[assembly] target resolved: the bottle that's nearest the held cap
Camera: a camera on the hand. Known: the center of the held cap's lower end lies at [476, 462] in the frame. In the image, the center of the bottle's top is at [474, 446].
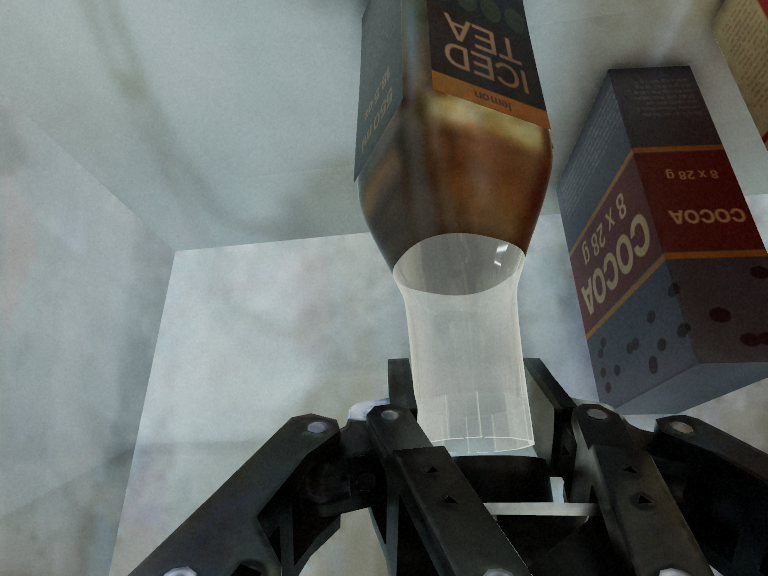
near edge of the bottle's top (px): [473, 437]
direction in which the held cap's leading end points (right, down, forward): [-0.01, -0.91, 0.43]
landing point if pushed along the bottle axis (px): [474, 446]
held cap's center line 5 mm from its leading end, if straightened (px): [477, 480]
